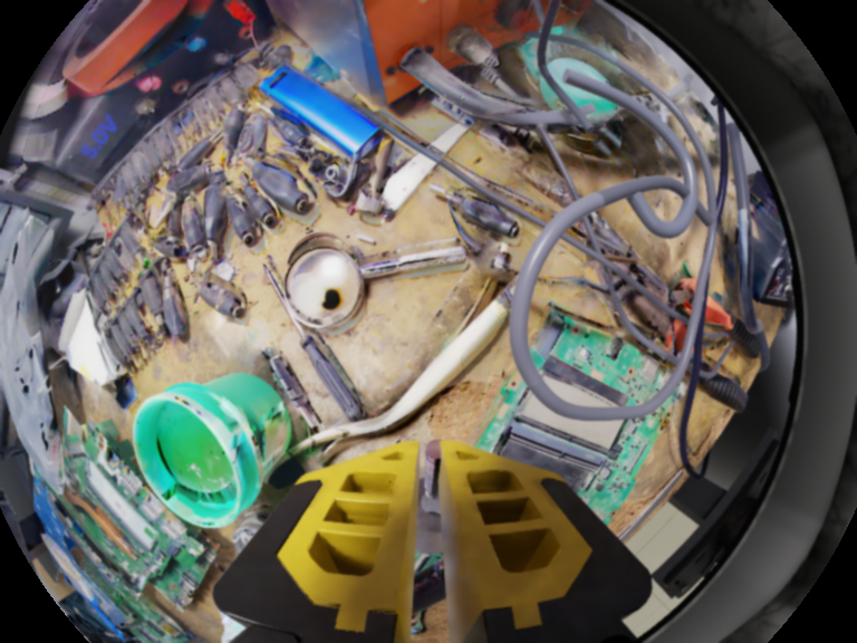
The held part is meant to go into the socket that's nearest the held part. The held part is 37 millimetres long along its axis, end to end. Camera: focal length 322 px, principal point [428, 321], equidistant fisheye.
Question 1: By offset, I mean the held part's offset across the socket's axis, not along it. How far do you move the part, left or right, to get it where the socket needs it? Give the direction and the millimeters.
1.6 mm right

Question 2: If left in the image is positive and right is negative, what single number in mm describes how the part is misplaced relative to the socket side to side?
+1.6 mm

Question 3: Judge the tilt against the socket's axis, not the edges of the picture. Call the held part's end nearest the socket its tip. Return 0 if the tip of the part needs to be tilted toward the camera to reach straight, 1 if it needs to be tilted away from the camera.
0

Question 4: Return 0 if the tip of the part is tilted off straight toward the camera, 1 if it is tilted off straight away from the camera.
1

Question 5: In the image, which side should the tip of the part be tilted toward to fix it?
Left

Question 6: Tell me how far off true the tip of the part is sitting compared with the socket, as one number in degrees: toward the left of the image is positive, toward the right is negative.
-3°

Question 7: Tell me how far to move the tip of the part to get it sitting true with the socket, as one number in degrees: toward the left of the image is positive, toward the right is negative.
3°
